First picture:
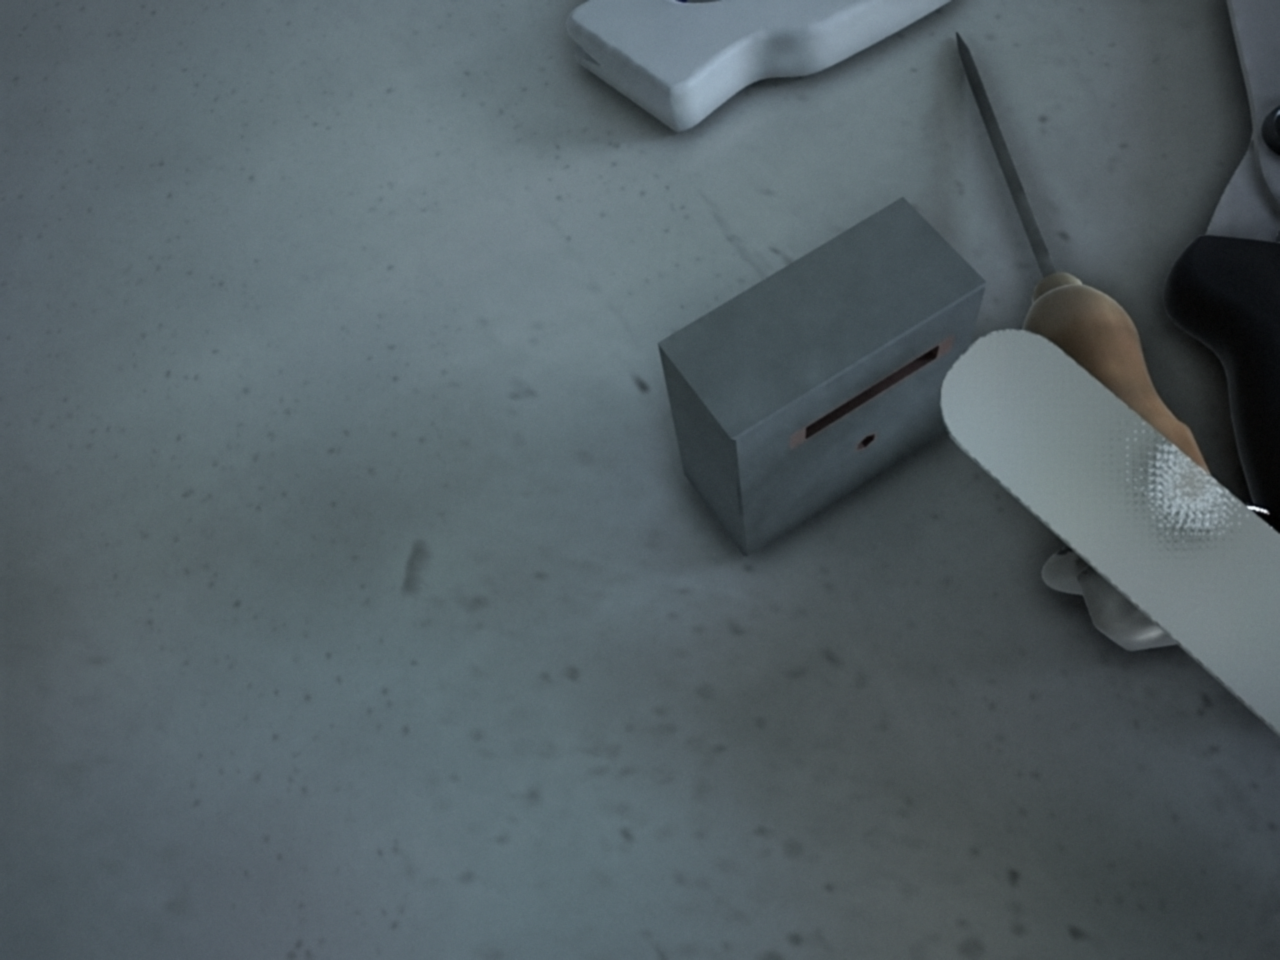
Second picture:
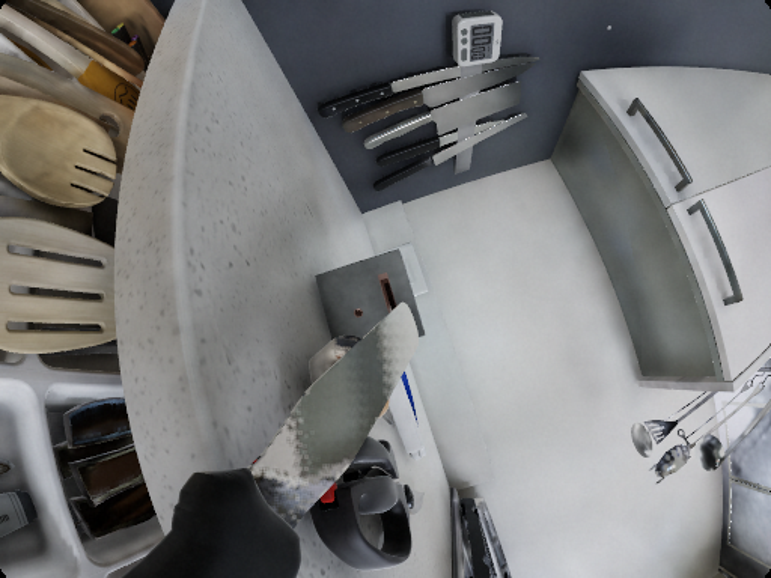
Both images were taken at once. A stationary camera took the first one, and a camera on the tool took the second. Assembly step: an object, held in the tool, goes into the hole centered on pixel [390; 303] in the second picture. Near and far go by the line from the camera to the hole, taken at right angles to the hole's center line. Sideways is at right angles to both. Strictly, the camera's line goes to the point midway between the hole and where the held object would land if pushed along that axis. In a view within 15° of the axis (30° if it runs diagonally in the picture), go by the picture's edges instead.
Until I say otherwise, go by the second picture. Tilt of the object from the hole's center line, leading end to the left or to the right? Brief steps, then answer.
Leading end at (413, 318)
50 mm back along its center line: (390, 351)
If it were straight, that would be at (408, 318)
The difference has a component of 19.1 px to the left
At about 2.16 px/mm, that's 19.1 / 2.16 = 8.8 mm
Its rear end leans asin(8.8 / 50) = 10° that way, so its leading end points to the right
=> Right
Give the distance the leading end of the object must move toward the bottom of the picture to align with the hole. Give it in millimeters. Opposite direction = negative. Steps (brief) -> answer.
Leading end at (413, 318), hole at (390, 303)
Gap along the axis ≈ 7.8 mm
Pushed straight in, it lands at (413, 319)
Its miss has a component of 16.0 px toward the bottom of the picture
Scale that way ≈ 1.58 px/mm
Offset = 16.0 / 1.58 = 10.1 mm
=> -10.1
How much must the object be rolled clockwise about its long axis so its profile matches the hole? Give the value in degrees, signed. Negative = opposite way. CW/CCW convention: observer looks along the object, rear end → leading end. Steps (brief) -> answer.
Across its leading end, its midline runs from (408, 307) to (417, 330)
Matched to the hole, that would run from (409, 307) to (417, 330)
So it's rolled about 1° anticlockwise
=> +1
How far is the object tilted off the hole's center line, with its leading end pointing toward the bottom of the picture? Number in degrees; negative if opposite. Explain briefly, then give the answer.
Leading end at (413, 318)
50 mm back along its center line: (390, 351)
If it were straight, that would be at (408, 318)
The difference has a component of 33.5 px toward the bottom of the picture
At about 2.16 px/mm, that's 33.5 / 2.16 = 15.5 mm
Its rear end leans asin(15.5 / 50) = 18° that way, so its leading end points toward the top of the picture
=> -18
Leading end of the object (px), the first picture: (960, 355)
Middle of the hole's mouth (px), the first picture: (872, 391)
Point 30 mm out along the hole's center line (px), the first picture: (969, 504)
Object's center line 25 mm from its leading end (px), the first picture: (1062, 443)
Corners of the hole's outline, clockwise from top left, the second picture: (379, 280), (387, 277), (401, 326), (394, 328)
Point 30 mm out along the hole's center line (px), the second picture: (384, 300)
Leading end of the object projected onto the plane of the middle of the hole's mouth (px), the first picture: (934, 327)
